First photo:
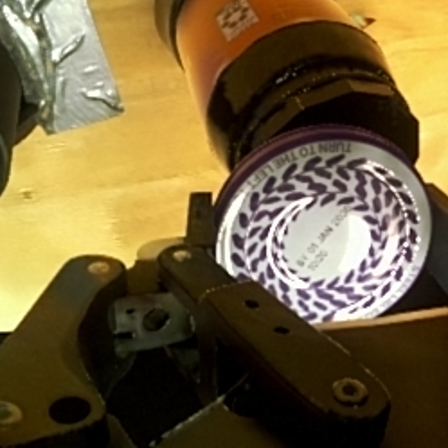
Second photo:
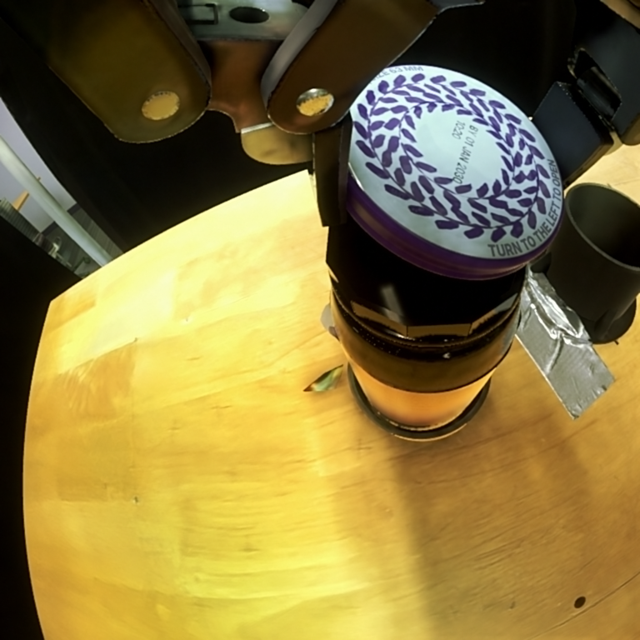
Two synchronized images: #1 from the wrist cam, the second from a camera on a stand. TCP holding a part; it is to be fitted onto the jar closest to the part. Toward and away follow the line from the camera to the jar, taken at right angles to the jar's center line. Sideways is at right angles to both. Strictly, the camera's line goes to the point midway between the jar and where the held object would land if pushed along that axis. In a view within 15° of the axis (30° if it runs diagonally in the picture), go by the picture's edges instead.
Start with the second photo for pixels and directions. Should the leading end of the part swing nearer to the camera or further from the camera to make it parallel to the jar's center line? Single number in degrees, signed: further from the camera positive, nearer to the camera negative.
-16
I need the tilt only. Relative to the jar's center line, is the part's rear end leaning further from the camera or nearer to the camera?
Nearer
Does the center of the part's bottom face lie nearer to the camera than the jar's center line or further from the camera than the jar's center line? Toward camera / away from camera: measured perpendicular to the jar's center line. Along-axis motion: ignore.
Further
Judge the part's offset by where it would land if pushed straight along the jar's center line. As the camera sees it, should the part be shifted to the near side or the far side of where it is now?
the near side
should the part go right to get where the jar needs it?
no
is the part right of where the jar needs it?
yes
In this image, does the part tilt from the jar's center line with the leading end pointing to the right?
No
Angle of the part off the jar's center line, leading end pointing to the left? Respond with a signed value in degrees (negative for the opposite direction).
+19
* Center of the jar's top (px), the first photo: x=338, y=171
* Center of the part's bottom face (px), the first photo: x=321, y=231
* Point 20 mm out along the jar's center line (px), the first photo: x=364, y=215
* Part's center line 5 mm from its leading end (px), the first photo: x=324, y=239
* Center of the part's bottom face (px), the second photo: x=449, y=162
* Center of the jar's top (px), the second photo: x=427, y=232
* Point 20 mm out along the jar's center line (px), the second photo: x=426, y=175
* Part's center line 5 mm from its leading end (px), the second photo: x=456, y=151
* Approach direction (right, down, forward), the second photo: [0.26, 0.46, 0.85]
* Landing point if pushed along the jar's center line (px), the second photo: x=448, y=205
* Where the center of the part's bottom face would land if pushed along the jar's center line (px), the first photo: x=304, y=196
